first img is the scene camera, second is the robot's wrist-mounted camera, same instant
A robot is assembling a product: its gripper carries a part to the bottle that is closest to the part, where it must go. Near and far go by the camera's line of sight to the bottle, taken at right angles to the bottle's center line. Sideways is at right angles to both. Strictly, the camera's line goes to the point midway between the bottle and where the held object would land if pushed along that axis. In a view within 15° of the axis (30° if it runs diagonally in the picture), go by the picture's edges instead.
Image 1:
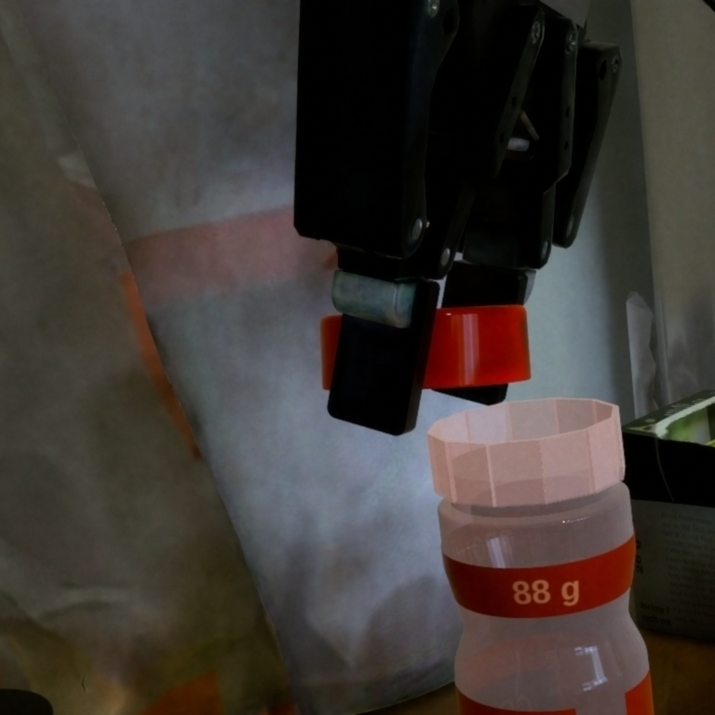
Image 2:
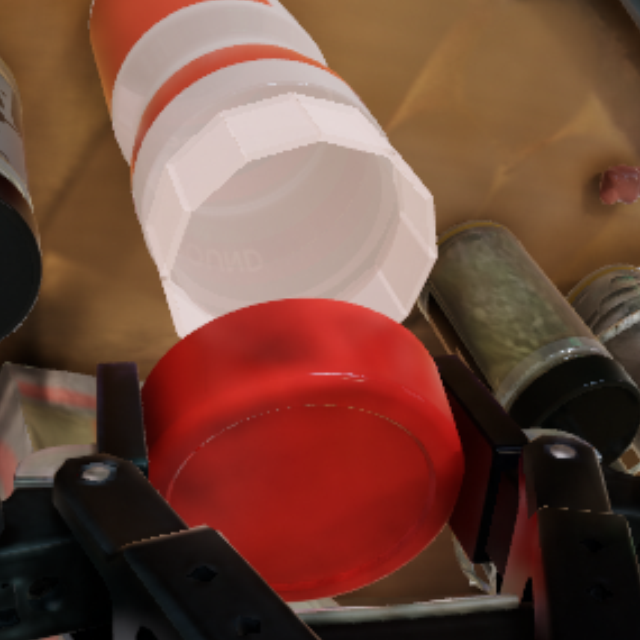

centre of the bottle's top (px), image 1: (522, 419)
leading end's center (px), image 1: (426, 384)
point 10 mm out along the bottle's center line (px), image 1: (517, 380)
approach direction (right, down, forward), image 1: [0.14, 0.98, 0.15]
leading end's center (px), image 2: (289, 424)
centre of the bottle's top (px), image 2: (305, 266)
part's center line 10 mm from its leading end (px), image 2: (296, 465)
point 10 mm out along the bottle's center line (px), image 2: (323, 301)
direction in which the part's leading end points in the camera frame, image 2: [0.05, -0.60, 0.80]
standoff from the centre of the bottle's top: 9.5 mm
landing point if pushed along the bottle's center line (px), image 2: (275, 388)
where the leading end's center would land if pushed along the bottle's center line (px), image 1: (431, 419)
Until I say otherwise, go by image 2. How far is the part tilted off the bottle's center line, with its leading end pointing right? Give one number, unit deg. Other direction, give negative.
8
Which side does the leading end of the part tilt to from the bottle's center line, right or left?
right
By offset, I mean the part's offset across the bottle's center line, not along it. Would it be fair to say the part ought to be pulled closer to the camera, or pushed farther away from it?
pulled
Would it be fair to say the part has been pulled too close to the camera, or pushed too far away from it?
pushed
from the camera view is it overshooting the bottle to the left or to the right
to the left
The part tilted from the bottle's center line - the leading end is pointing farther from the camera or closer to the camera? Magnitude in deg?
4° farther
